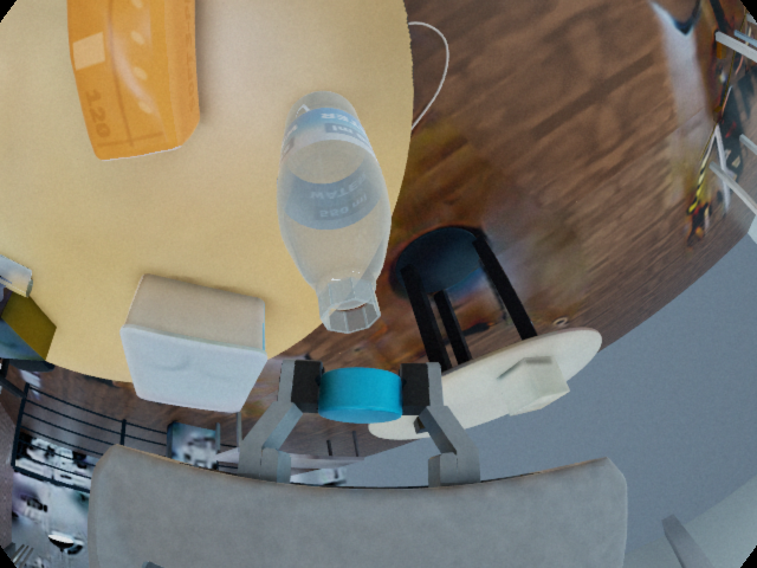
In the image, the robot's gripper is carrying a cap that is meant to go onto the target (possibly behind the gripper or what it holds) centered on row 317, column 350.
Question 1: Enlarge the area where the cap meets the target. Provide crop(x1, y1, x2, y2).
crop(250, 300, 420, 470)
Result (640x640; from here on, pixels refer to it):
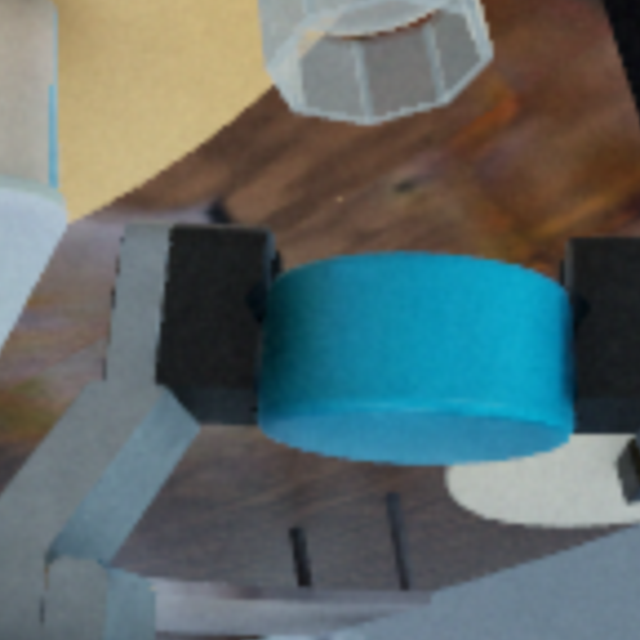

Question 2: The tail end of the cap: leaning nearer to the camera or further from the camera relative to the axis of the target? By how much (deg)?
Further, 5.2°
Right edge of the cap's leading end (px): (571, 298)
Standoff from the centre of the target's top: 26.3 mm
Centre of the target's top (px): (380, 63)

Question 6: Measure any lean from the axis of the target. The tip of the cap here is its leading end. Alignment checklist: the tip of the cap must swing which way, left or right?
left
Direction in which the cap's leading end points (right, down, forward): [0.01, -0.83, 0.56]
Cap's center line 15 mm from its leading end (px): (414, 442)

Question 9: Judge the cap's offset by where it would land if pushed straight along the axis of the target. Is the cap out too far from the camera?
Yes

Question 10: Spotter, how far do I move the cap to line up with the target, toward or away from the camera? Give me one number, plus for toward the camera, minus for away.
+4.1 mm
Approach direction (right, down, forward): [-0.20, -0.75, 0.63]
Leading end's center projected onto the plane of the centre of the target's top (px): (379, 83)
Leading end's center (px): (419, 297)
